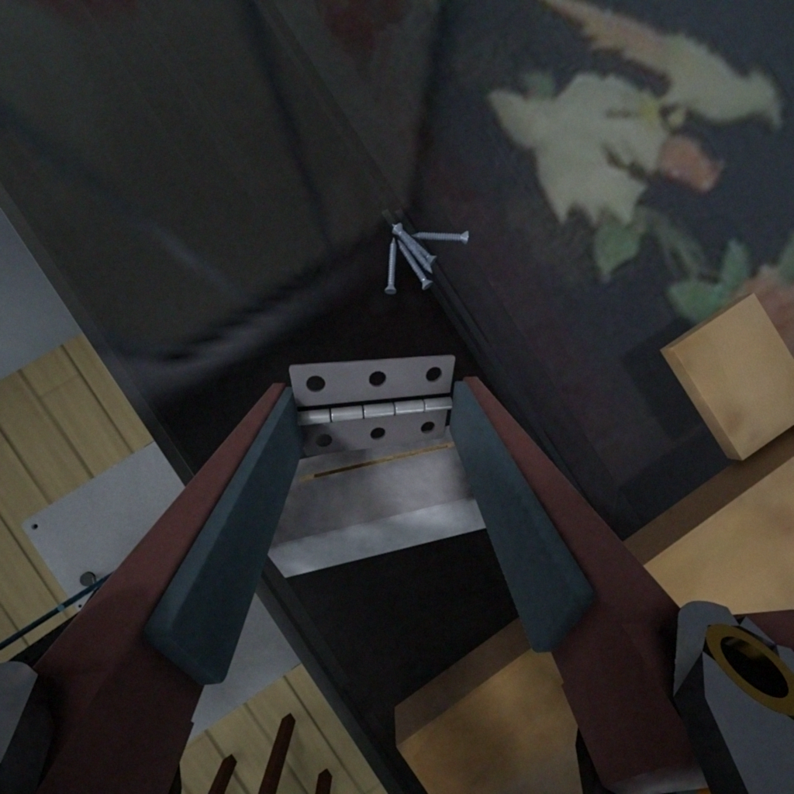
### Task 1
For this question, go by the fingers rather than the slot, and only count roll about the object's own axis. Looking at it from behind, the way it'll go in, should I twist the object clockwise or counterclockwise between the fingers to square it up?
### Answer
clockwise

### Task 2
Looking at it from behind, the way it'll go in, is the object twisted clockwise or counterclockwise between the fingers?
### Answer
counterclockwise

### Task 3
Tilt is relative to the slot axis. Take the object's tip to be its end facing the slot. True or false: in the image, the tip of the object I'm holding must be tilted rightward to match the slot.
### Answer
True

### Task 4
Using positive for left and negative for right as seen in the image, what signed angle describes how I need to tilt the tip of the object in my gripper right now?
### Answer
-11°

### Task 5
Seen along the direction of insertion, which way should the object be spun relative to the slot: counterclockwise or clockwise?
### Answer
It should be spun clockwise.
